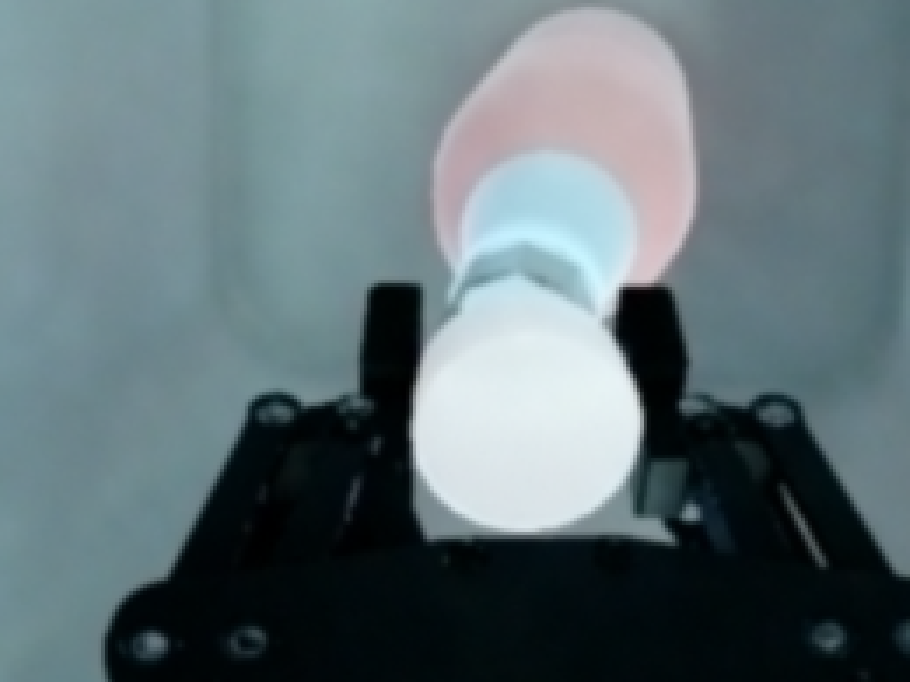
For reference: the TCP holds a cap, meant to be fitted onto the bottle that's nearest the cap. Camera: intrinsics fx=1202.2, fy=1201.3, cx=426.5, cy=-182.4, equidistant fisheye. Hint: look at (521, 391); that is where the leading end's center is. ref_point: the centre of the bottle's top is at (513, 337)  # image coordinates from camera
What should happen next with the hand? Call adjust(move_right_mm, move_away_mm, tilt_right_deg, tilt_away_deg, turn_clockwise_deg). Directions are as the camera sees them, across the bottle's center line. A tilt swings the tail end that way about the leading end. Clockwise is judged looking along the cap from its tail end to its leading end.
adjust(-3.6, 1.8, -8, 6, 0)
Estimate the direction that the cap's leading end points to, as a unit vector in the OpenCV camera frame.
[0.02, 0.11, 0.99]
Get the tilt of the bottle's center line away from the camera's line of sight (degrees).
23°
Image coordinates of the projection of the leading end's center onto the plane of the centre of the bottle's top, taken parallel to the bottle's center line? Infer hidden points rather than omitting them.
(538, 334)
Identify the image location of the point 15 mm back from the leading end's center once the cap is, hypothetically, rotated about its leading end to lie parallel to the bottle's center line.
(507, 437)
